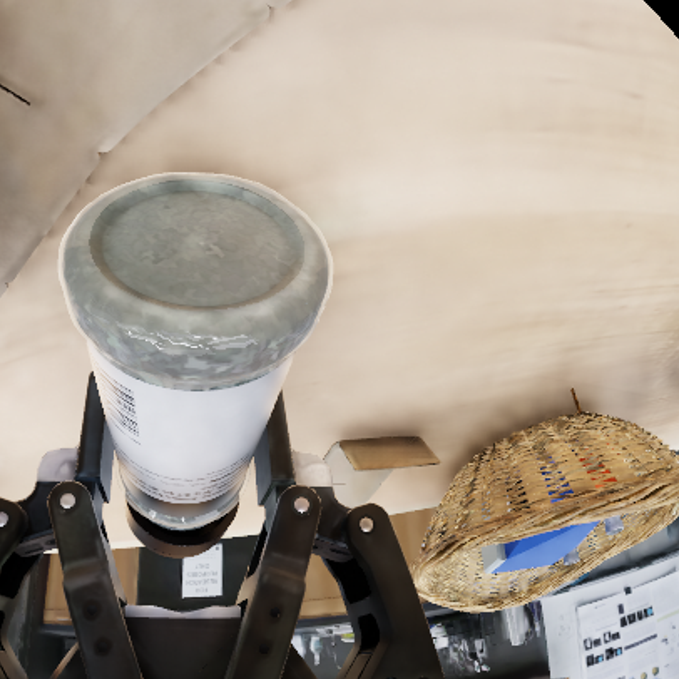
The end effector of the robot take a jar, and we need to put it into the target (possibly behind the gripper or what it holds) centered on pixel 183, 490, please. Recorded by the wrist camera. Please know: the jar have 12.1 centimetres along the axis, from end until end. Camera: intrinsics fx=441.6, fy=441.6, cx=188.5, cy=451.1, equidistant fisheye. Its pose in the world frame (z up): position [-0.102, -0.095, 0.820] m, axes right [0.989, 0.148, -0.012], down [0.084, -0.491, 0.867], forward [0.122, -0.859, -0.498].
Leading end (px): [181, 481]
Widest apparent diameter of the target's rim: 99 px
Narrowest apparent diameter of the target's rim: 87 px
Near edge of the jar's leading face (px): [167, 528]
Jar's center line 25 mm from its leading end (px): [183, 456]
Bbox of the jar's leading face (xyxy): [131, 435, 231, 530]
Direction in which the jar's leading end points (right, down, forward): [-0.04, 0.41, 0.91]
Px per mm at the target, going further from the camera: 2.1
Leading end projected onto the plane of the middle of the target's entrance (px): [178, 490]
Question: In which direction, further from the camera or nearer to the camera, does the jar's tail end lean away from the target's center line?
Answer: Nearer
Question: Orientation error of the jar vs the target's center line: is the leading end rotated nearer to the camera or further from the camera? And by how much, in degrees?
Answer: Further, 7.3°
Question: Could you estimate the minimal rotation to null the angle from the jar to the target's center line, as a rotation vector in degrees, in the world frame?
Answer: [-6, 0, -6]
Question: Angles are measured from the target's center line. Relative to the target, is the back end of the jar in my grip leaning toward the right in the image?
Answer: No
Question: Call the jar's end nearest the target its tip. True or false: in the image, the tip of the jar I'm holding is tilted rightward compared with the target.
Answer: True
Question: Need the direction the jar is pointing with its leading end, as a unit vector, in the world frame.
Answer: [0.11, -0.99, -0.10]
